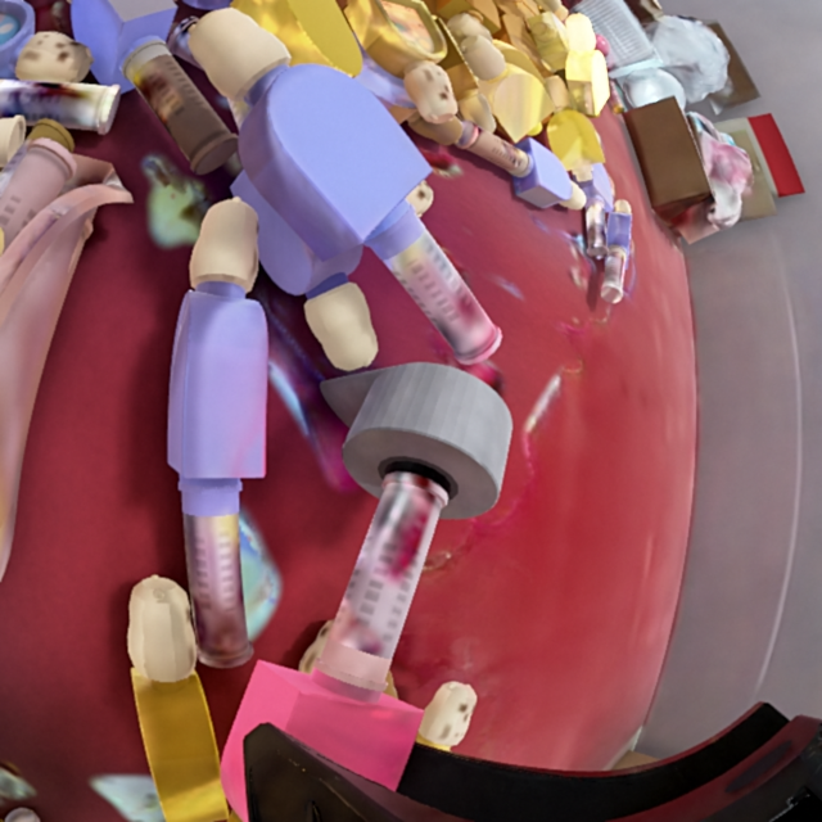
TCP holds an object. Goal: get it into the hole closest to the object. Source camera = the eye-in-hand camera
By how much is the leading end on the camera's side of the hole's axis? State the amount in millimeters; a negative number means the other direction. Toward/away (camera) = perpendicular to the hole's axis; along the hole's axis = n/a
0
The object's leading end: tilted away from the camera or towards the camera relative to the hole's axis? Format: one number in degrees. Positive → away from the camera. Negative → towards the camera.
-7
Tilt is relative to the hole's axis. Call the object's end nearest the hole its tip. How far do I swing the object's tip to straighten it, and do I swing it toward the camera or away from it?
7°, away from the camera
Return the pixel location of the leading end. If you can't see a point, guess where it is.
(416, 486)
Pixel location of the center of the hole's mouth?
(417, 481)
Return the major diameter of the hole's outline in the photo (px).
69 px
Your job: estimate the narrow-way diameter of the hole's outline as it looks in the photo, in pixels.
32 px
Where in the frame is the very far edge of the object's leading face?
(412, 497)
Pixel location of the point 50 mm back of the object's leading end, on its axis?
(368, 625)
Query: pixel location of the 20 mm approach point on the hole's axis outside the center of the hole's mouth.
(400, 531)
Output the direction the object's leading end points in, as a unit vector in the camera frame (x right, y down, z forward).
[0.30, -0.81, 0.51]
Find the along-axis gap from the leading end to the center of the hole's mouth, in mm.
2 mm
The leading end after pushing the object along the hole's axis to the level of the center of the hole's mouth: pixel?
(418, 481)
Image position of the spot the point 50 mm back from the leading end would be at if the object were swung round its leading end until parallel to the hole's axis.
(368, 624)
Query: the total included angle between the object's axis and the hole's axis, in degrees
7°
